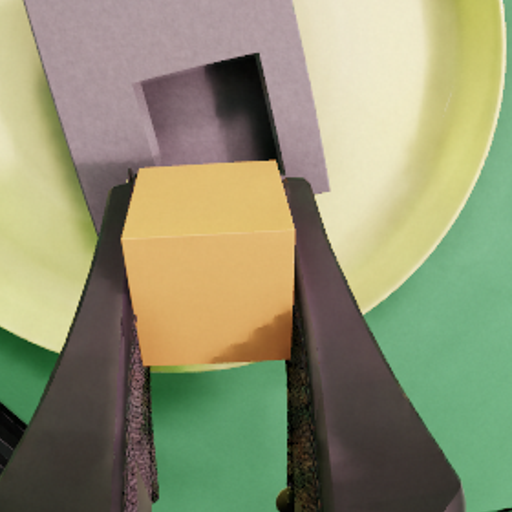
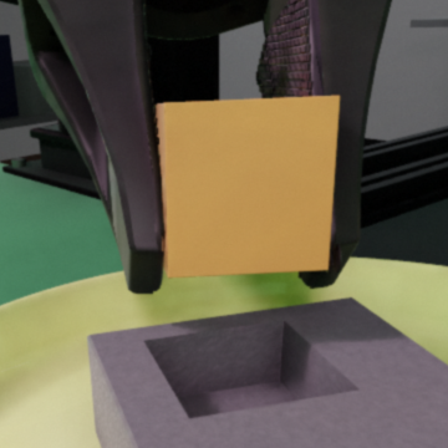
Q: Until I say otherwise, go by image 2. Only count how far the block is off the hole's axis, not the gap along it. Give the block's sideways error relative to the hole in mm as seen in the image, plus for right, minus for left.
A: -2 mm

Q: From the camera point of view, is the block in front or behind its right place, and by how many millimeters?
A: Behind, 19 mm

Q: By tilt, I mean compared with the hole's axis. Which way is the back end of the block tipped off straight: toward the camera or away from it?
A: The back end is tipped away from the camera.

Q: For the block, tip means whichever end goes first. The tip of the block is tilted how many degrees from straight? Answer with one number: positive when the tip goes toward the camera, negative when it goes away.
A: +7°
